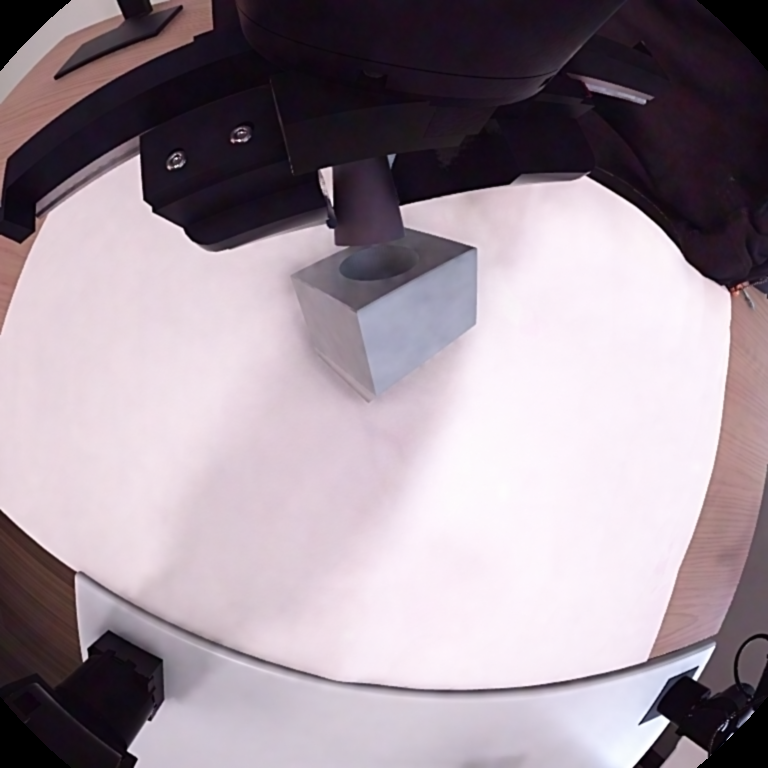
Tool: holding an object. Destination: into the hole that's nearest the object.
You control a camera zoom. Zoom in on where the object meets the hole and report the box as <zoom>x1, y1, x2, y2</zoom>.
<zoom>290, 160, 460, 330</zoom>
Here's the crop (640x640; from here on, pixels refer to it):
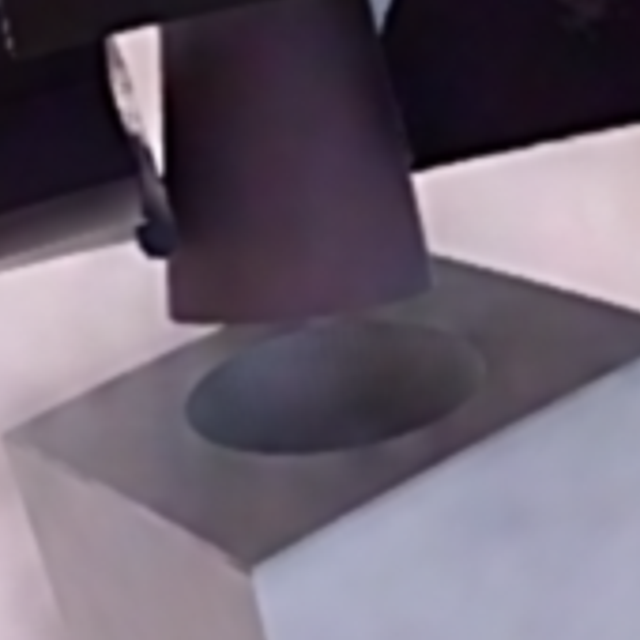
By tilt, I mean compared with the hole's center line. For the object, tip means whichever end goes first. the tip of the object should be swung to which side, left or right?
right
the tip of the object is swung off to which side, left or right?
left
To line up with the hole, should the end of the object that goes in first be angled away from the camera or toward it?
away
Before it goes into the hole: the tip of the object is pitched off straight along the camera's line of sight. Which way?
Toward the lens
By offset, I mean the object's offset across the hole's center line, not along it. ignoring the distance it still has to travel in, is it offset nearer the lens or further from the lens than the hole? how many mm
further from the lens, 1.7 mm
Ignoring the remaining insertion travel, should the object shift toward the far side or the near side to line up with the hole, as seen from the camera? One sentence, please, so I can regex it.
It should shift toward the near side.
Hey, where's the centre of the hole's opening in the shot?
(333, 381)
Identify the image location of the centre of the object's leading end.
(301, 296)
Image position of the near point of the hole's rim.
(346, 449)
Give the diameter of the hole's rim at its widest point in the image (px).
303 px
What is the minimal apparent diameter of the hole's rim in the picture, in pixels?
125 px
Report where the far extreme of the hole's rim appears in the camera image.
(323, 326)
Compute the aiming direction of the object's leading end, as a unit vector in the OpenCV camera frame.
[0.11, 0.83, 0.55]
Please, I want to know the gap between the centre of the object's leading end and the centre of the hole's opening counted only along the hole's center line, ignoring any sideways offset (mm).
10.2 mm
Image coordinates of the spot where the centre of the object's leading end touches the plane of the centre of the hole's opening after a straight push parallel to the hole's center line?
(316, 378)
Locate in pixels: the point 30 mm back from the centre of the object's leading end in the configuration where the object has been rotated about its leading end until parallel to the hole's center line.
(252, 34)
